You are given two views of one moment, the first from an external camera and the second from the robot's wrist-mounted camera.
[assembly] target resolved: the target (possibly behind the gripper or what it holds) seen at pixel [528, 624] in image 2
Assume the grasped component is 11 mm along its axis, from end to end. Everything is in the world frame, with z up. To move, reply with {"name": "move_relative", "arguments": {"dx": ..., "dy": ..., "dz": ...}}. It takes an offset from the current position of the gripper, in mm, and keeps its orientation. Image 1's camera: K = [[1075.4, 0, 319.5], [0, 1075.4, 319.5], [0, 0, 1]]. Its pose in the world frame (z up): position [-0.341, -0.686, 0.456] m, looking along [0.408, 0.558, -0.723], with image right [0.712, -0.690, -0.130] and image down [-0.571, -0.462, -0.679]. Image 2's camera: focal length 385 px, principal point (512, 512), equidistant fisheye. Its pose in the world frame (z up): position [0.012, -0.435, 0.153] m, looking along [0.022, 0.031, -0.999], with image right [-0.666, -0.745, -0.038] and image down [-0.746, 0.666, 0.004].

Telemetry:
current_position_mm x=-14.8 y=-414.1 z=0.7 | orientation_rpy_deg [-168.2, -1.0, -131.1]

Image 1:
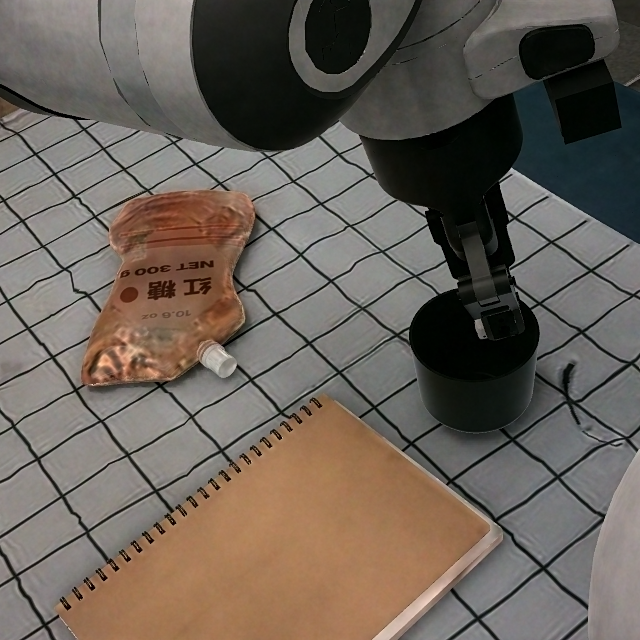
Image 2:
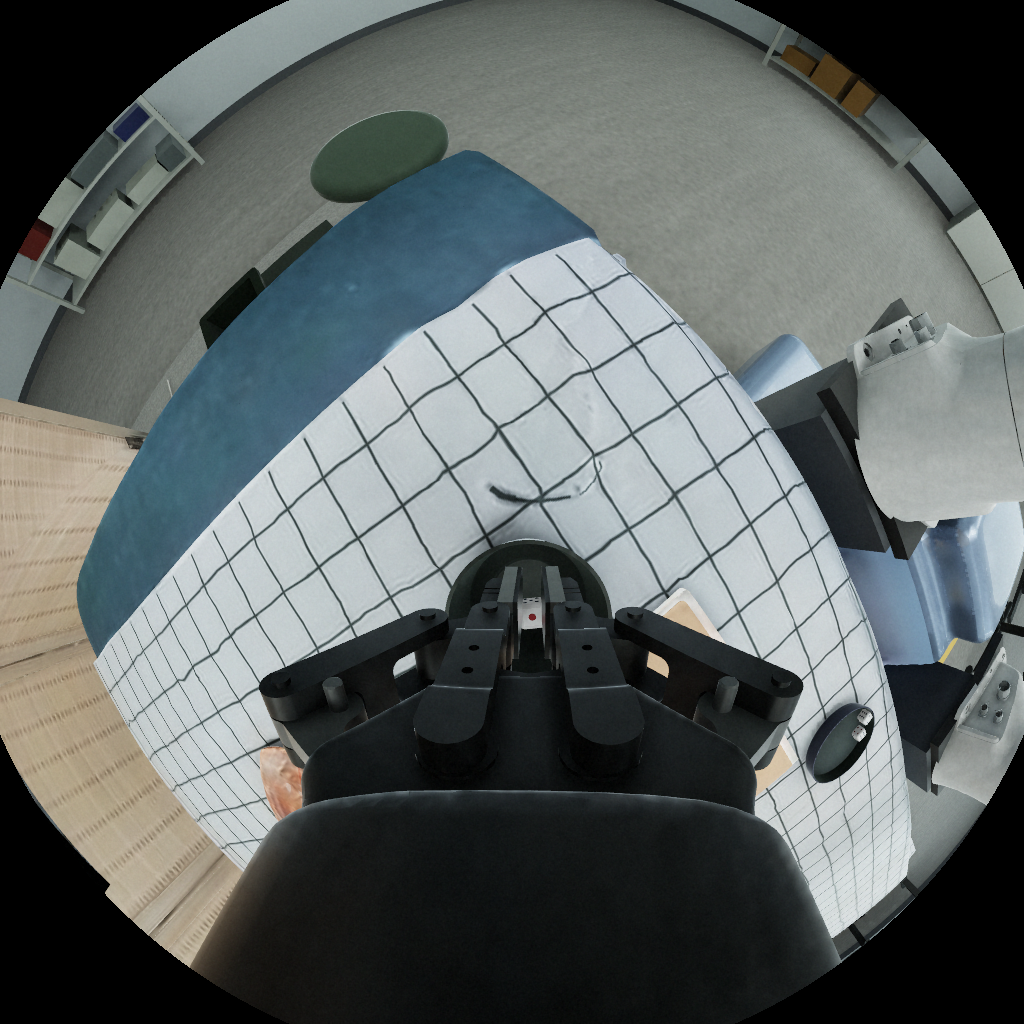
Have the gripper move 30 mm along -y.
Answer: {"name": "move_relative", "arguments": {"dx": 0.0, "dy": -30.0, "dz": 0.0}}
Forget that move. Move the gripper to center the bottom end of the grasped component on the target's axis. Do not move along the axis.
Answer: {"name": "move_relative", "arguments": {"dx": -4.2, "dy": 6.2, "dz": 0.0}}
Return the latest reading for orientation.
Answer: [-168.2, -1.0, -131.1]
